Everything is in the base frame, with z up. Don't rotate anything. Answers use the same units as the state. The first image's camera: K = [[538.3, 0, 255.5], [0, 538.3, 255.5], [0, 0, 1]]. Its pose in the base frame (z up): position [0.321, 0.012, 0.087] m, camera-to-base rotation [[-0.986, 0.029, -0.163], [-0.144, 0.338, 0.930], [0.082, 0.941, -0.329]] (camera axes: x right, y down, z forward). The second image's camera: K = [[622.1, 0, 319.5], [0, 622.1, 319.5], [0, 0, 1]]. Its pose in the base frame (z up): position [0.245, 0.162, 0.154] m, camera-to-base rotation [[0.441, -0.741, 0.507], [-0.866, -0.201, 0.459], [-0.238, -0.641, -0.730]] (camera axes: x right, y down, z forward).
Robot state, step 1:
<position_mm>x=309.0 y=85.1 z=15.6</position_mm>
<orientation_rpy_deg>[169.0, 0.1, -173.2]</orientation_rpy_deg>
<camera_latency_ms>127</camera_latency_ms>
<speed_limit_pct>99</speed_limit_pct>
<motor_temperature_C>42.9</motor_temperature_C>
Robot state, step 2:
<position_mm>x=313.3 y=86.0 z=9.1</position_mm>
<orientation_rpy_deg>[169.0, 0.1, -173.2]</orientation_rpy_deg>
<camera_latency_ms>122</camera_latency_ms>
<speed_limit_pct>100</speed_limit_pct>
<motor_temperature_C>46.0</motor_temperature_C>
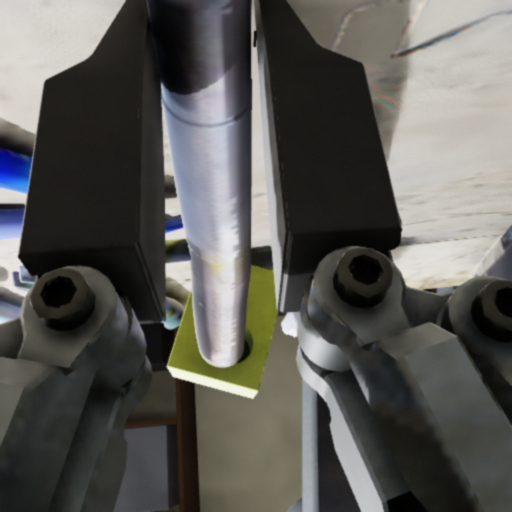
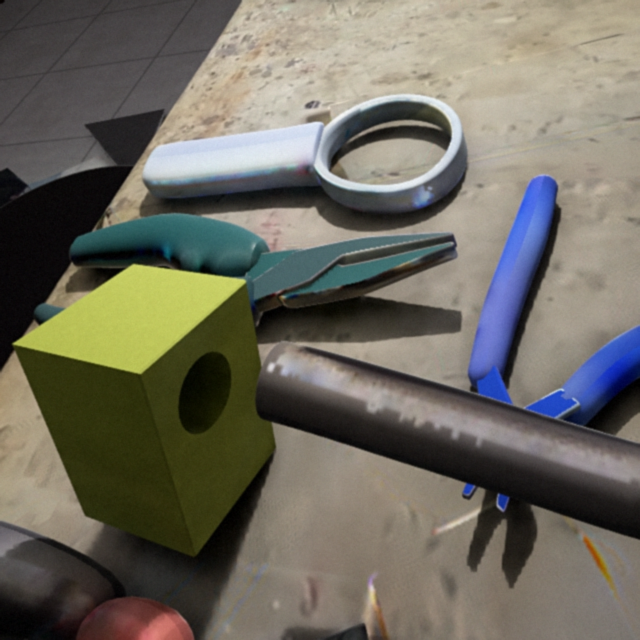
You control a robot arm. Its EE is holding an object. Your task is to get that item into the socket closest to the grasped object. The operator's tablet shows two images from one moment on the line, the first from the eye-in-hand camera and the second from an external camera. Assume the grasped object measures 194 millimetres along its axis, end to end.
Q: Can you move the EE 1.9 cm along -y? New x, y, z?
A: x=313.3 y=67.0 z=9.1
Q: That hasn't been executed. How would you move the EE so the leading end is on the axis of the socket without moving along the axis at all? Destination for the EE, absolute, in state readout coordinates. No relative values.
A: x=309.1 y=85.7 z=3.9
